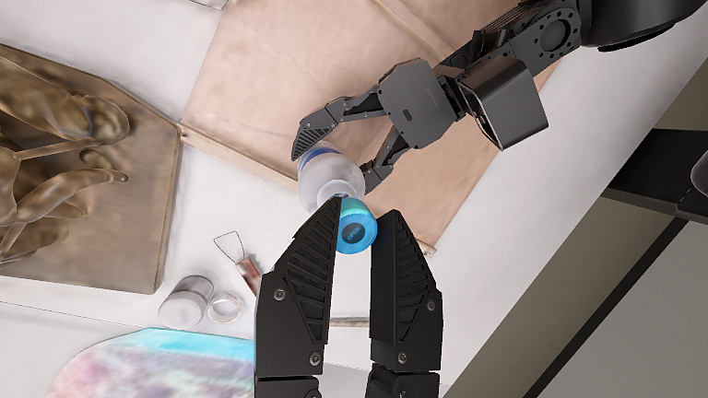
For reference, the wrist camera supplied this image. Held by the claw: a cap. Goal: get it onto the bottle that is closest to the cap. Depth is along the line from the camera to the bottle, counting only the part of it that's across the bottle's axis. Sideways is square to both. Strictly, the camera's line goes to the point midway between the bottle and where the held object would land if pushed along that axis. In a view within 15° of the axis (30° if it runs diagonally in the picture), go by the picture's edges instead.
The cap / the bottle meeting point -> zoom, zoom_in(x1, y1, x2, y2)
zoom_in(270, 160, 370, 260)
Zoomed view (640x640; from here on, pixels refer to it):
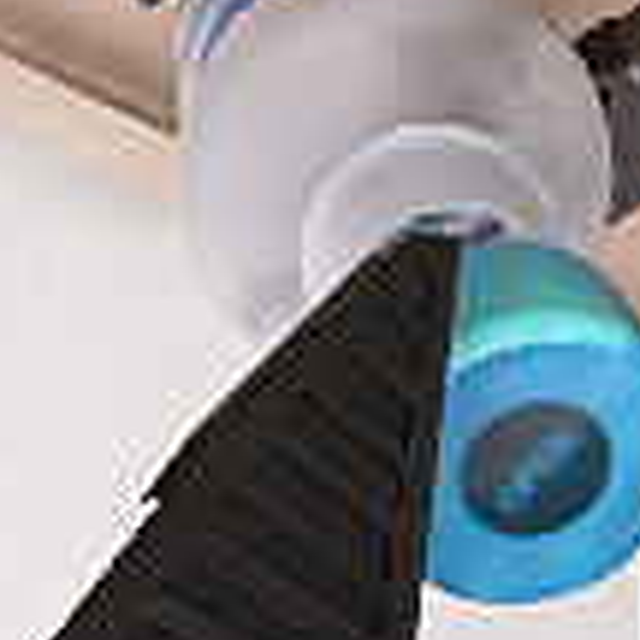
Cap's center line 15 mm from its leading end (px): (530, 459)
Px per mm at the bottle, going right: 8.5
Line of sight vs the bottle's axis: 23°
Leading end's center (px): (494, 382)

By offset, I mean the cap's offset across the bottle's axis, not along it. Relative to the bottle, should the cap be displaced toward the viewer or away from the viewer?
Away from the viewer

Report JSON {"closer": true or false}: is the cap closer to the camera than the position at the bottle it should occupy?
{"closer": true}
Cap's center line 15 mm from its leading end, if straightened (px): (526, 450)
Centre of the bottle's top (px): (453, 297)
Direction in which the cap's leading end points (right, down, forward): [-0.25, -0.38, 0.89]
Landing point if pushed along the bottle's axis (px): (444, 278)

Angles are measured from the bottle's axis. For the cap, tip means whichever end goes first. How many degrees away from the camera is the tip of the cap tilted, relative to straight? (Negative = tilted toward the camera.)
-4°
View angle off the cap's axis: 30°
